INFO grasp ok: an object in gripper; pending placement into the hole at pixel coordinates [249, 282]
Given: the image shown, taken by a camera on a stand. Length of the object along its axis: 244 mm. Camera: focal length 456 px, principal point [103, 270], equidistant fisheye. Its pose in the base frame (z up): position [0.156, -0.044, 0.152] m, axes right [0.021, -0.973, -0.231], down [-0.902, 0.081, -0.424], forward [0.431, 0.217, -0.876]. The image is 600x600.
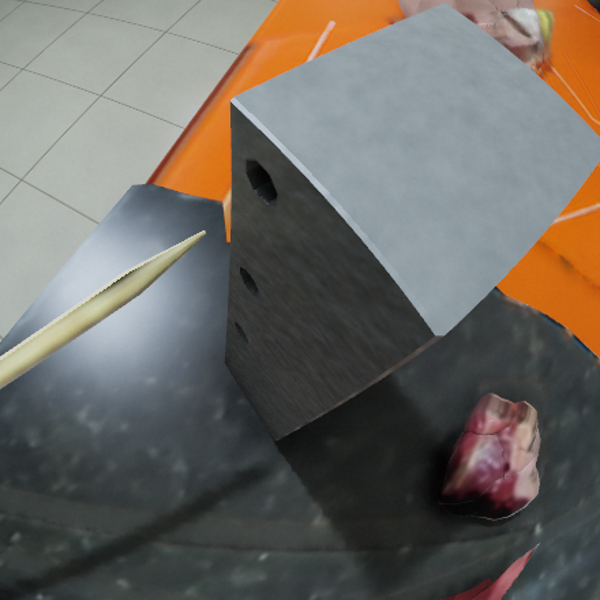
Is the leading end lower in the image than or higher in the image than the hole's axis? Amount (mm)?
higher, 11.6 mm

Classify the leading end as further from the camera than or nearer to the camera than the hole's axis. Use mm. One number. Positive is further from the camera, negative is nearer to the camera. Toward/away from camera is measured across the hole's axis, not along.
4.6

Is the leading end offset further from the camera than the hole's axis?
yes

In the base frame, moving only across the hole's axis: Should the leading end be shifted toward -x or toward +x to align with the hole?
-x

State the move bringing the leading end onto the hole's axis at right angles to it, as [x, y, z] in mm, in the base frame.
[-11.0, -5.9, -0.2]

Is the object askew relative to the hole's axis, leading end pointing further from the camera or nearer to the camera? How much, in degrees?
nearer, 3 degrees

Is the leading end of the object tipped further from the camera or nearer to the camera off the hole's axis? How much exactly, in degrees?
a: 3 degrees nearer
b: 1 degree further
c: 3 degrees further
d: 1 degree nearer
a

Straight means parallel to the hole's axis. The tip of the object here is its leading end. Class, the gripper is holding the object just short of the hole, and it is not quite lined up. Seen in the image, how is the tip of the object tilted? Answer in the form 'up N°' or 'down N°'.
up 5°

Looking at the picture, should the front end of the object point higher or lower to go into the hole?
lower

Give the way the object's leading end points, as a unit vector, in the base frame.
[0.52, -0.85, 0.07]

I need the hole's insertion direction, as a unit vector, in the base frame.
[0.47, -0.88, 0.00]
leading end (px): [205, 232]
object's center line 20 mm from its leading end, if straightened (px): [109, 287]
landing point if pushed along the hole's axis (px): [210, 229]
